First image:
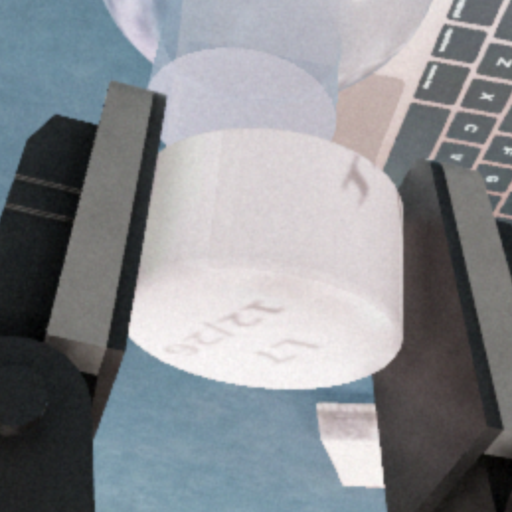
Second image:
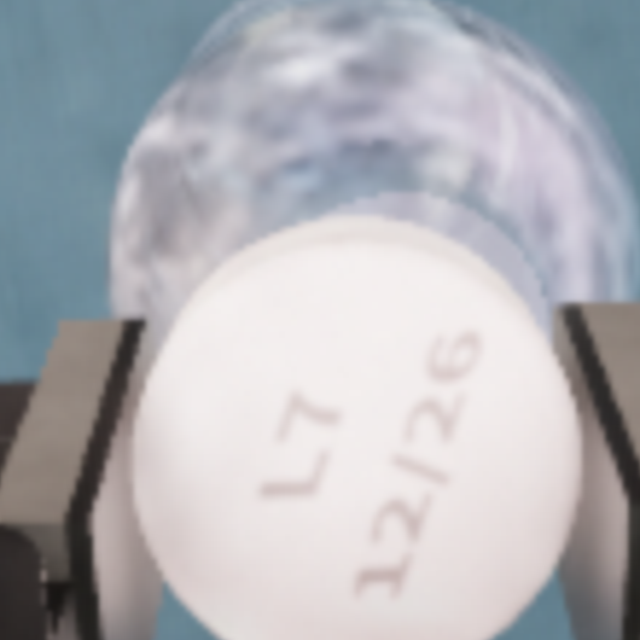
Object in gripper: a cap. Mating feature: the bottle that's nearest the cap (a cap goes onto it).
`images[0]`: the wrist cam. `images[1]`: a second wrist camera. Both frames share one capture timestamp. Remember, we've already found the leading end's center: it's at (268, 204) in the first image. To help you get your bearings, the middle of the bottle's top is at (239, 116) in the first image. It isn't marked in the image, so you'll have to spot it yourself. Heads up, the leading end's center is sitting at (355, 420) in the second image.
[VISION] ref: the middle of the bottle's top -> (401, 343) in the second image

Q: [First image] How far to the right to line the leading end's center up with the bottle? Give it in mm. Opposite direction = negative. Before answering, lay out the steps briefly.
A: Leading end at (268, 204), bottle at (239, 116)
Gap along the axis ≈ 15.0 mm
Pushed straight on, it lands at (279, 112)
Its miss has a component of 39.7 px to the right
Scale that way ≈ 7.45 px/mm
Offset = 39.7 / 7.45 = 5.3 mm
=> -5.3
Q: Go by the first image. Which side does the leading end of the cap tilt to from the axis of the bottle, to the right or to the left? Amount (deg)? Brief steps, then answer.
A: Leading end at (268, 204)
10 mm back along its center line: (261, 278)
If it were straight, that would be at (259, 275)
The difference has a component of 1.8 px to the right
At about 8.71 px/mm, that's 1.8 / 8.71 = 0.2 mm
Its tail end leans asin(0.2 / 10) = 1° that way, so its leading end points to the left
=> Left, 1 degree
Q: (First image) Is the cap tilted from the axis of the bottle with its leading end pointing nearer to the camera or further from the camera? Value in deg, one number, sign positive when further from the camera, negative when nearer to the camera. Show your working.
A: If it were straight, the cap would be seen about 55° from end-on
It's seen about 59° from end-on
Its tail end leans 59 - 55 = 4° further from the camera, so its leading end points nearer to the camera
=> -4
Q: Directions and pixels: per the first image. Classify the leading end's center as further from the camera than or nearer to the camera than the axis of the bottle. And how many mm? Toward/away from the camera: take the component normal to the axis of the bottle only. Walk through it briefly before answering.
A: The first image: leading end at (268, 204), bottle at (239, 116)
The second image: leading end at (355, 420), bottle at (401, 343)
Let g be the gap along the axis, d the offset away from the first image's camera, and s the offset to the right in the first image
s ≈ 5.3 mm
In the first image it looks 10.0 mm out along the axis: 0.76 g + 0.65 d - 0.02 s = 10.0
In the second image it looks 4.4 mm out along the axis: 0.21 g - 0.97 d - 0.13 s = 4.4
Solving: g = 15.0 mm, d = -2.0 mm
=> Nearer, 2.0 mm
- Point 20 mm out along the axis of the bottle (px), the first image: (218, 241)
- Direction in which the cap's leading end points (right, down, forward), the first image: [0.12, -0.78, 0.62]
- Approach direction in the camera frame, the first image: [0.14, -0.73, 0.67]
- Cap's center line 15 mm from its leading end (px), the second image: (358, 459)
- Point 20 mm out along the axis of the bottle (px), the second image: (421, 396)
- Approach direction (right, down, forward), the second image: [0.00, -0.20, 0.98]
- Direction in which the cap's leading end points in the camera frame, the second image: [0.04, -0.13, 0.99]
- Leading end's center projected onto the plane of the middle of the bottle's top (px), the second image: (346, 378)
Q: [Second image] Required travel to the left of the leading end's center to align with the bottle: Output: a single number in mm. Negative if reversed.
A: -4.7
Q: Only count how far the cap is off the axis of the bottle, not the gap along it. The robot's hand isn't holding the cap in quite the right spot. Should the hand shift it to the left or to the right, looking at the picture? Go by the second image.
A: It should shift it to the right.
